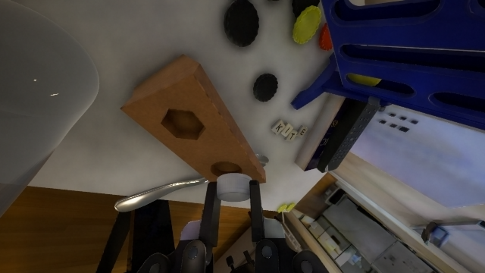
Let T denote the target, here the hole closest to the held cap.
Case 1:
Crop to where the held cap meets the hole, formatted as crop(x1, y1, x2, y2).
crop(190, 120, 290, 220)
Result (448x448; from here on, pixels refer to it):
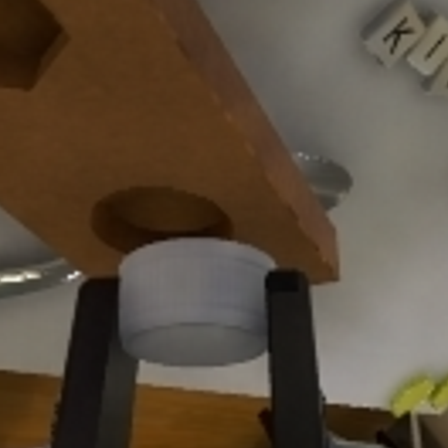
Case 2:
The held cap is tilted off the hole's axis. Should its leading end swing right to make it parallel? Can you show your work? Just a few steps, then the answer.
Leading end at [198, 271]
10 mm back along its center line: [197, 328]
If it were straight, that would be at [194, 326]
The difference has a component of 3.7 px right
At about 5.9 px/mm, that's 3.7 / 5.9 = 0.6 mm
Its tail end leans asin(0.6 / 10) = 3° that way, so its leading end points left
Answer: yes
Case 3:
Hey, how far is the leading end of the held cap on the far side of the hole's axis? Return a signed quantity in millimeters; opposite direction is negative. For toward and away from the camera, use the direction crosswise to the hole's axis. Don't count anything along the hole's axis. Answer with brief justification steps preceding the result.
Leading end at [198, 271], hole at [161, 227]
Gap along the axis ≈ 15.6 mm
Pushed straight in, it lands at [204, 197]
Its miss has a component of 34.0 px toward the camera
Scale that way ≈ 2.64 px/mm
Offset = 34.0 / 2.64 = 12.9 mm
Answer: -12.9
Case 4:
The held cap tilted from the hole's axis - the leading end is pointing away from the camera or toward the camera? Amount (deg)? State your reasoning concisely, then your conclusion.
If it were straight, the held cap would be seen about 63° from end-on
It's seen about 68° from end-on
Its tail end leans 68 - 63 = 5° away from the camera, so its leading end points toward the camera
Answer: 5 degrees toward
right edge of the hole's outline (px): [233, 234]
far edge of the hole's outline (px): [159, 261]
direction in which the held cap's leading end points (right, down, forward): [-0.01, -0.78, 0.63]
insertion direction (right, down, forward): [0.04, -0.72, 0.69]
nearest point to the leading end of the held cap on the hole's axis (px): [151, 299]
